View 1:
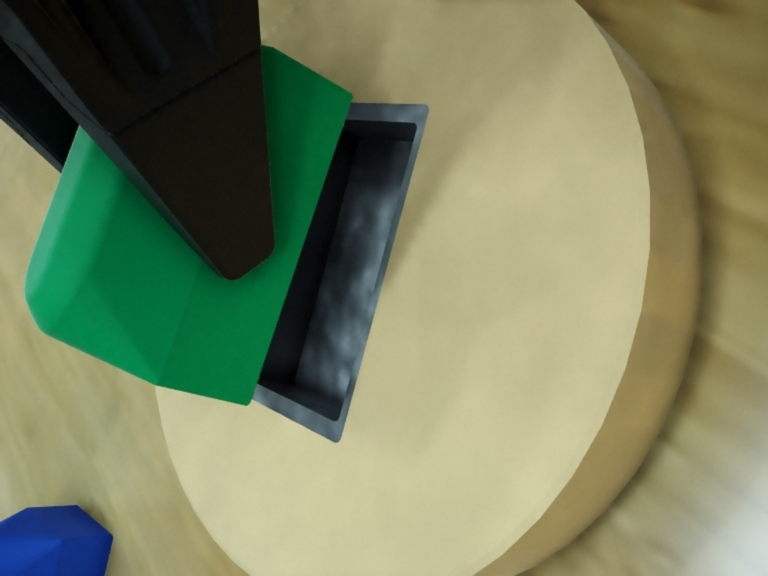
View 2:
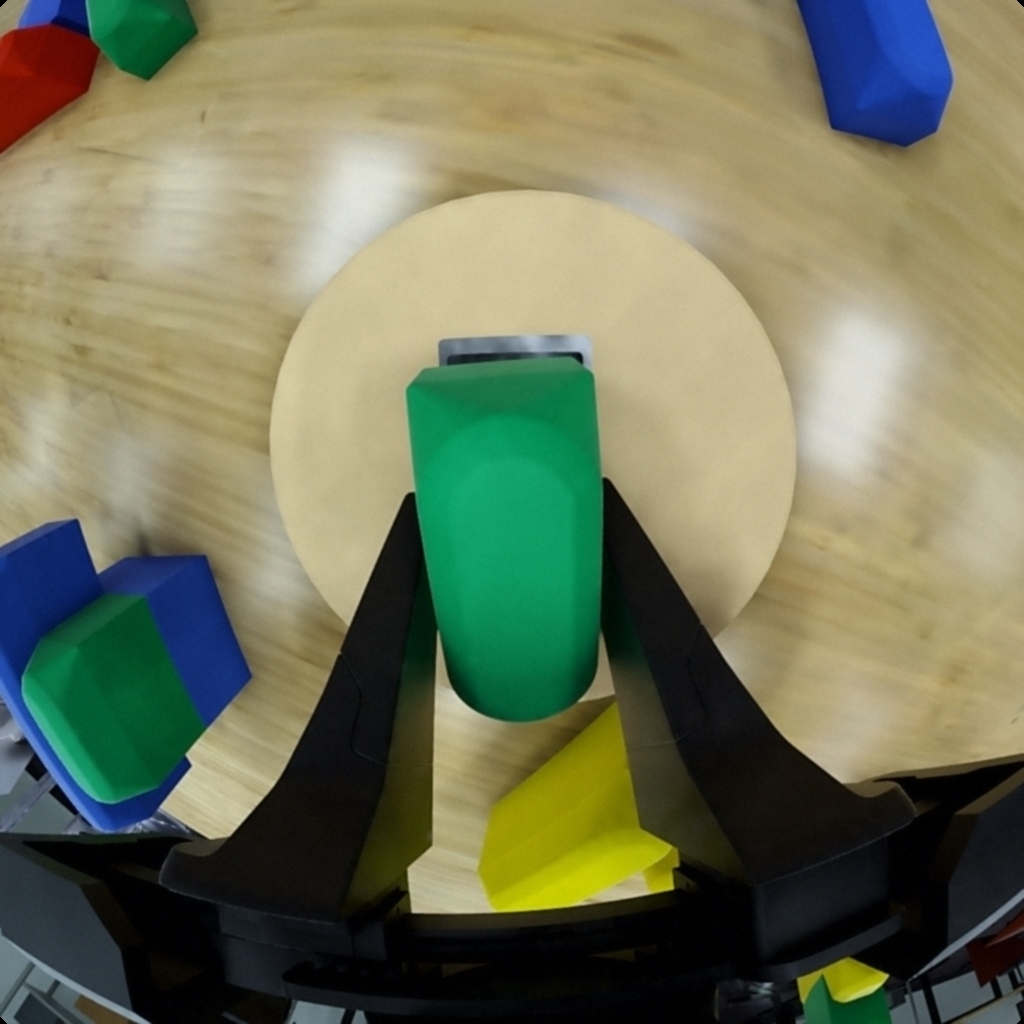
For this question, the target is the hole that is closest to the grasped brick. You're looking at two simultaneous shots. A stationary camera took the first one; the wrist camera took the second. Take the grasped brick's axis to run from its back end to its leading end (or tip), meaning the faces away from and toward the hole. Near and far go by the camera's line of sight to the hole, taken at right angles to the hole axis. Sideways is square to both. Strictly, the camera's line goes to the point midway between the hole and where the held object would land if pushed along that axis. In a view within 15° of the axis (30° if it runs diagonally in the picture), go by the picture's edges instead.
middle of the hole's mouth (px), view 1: (326, 260)
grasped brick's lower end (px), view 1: (265, 241)
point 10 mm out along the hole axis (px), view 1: (293, 250)
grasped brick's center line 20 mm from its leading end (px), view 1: (178, 207)
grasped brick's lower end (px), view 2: (508, 506)
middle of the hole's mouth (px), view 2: (517, 482)
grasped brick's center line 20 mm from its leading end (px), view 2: (512, 550)
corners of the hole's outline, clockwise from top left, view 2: (446, 354), (583, 351), (579, 598), (461, 593)
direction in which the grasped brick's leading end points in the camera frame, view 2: [-0.05, -0.42, 0.91]
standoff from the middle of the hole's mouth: 17.6 mm
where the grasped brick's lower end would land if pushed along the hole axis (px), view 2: (518, 483)
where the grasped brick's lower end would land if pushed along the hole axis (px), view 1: (326, 258)
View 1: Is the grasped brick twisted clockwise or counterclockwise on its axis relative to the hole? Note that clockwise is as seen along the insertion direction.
counterclockwise
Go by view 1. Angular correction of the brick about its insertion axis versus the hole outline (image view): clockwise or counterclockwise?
clockwise
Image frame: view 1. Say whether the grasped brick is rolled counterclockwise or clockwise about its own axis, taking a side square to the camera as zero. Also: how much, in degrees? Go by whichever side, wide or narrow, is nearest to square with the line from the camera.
6 degrees counterclockwise
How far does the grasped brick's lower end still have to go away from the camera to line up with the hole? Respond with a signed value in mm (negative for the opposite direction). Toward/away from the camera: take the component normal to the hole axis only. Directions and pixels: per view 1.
-0.4
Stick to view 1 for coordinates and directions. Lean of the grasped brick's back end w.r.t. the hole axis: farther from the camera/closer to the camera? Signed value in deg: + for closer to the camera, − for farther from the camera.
-10
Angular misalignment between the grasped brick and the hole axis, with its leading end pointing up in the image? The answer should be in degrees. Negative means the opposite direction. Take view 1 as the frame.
-5
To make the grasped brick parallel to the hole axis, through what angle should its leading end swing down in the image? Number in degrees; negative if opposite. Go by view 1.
-5
